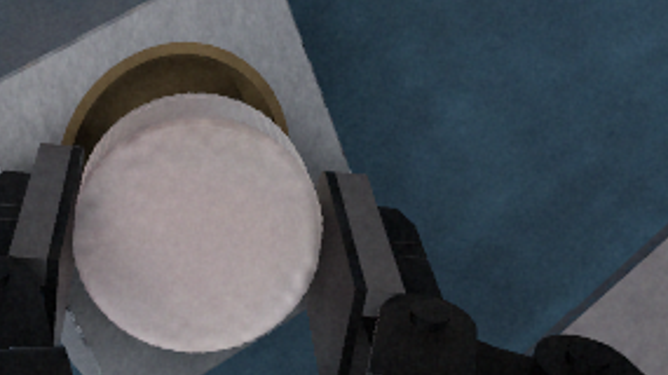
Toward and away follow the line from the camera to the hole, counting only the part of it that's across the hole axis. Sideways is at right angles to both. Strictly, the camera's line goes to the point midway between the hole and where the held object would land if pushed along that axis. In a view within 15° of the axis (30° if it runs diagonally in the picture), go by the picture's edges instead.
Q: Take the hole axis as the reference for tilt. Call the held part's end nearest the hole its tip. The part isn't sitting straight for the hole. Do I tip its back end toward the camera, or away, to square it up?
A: Away
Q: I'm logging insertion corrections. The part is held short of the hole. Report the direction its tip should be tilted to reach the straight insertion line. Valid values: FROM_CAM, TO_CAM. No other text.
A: TO_CAM
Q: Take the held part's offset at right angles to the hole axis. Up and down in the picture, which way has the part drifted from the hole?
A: Down
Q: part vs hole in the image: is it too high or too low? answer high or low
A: low
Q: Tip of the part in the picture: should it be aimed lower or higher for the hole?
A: lower
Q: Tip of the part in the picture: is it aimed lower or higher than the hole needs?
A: higher
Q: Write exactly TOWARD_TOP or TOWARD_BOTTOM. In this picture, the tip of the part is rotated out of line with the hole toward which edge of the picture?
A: TOWARD_TOP
